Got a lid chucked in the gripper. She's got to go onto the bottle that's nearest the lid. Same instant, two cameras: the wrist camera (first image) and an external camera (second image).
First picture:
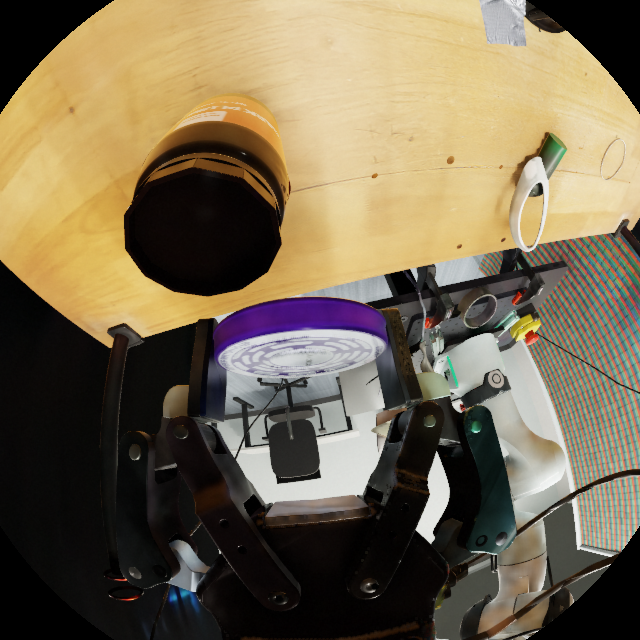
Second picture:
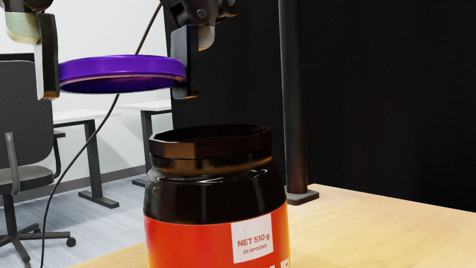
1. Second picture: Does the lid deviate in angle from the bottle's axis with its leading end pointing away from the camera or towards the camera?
towards
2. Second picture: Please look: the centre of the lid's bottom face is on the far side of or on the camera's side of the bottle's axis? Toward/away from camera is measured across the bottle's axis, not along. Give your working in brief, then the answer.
The second picture: leading end at (120, 85), bottle at (210, 131)
The first picture: leading end at (300, 337), bottle at (199, 244)
Let g be the gap along the axis, d the offset away from the second picture's camera, and s the offset to the right in the second picture
s ≈ -41.8 mm
In the second picture it looks 26.5 mm out along the axis: 0.99 g + 0.14 d + 0.01 s = 26.5
In the first picture it looks 27.2 mm out along the axis: 0.66 g + 0.75 d + 0.06 s = 27.2
Solving: g = 24.7 mm, d = 17.9 mm
Answer: far side
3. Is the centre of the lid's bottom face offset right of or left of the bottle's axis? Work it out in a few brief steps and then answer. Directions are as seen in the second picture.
Leading end at (120, 85), bottle at (210, 131)
Gap along the axis ≈ 24.8 mm
Pushed straight on, it lands at (125, 134)
Its miss has a component of 84.1 px left
Scale that way ≈ 2.01 px/mm
Offset = 84.1 / 2.01 = 41.8 mm
Answer: left
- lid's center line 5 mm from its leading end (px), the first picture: (301, 350)
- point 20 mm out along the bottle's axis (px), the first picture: (191, 286)
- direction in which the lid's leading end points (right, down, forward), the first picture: [-0.10, -0.91, 0.40]
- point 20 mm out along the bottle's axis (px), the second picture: (207, 91)
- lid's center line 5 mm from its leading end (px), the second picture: (120, 76)
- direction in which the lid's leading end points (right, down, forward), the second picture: [0.09, 1.00, -0.02]
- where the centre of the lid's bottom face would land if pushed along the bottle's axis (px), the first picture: (292, 288)
